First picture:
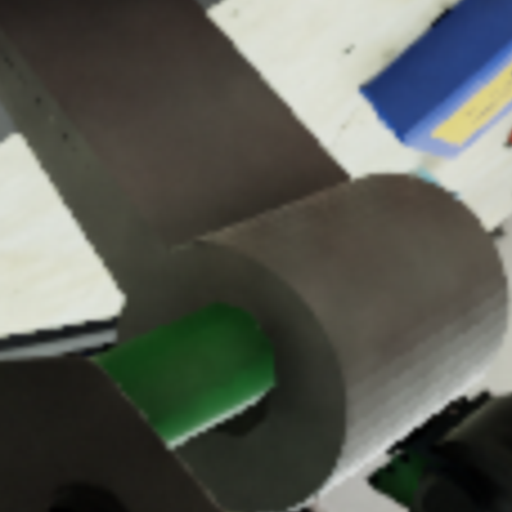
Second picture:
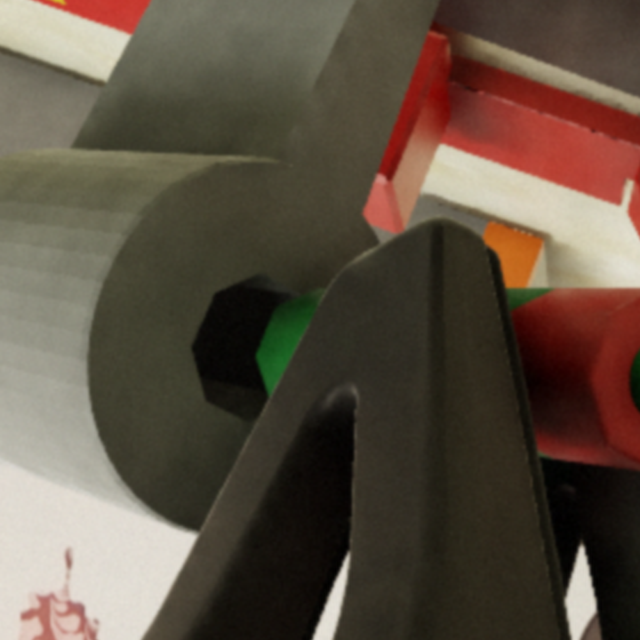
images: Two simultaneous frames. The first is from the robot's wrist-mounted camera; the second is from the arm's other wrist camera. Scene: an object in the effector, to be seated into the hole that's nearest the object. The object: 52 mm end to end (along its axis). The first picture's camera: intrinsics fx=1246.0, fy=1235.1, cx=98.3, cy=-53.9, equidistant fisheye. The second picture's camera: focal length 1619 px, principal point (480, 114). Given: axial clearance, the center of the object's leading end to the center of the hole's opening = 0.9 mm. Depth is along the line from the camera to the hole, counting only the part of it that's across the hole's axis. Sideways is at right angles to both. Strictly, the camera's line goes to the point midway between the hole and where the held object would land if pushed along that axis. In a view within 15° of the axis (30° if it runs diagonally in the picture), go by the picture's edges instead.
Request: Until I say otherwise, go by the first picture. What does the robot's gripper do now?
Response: Tilt the object's rear end 9° towards the camera, pivoting on its leading end. Move the object 2.8 mm down in the image and 5.6 mm away from the camera. Then push it straight in.
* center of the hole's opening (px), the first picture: (223, 384)
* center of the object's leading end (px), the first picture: (239, 350)
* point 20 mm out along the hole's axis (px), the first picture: (109, 441)
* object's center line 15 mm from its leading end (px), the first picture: (143, 397)
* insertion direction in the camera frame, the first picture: [0.68, -0.06, 0.73]
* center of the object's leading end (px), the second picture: (313, 355)
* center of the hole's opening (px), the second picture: (255, 347)
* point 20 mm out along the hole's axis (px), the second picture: (389, 373)
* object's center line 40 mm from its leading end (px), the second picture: (571, 373)
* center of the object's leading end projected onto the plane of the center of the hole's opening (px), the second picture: (308, 354)
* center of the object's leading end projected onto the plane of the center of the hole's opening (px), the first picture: (243, 348)
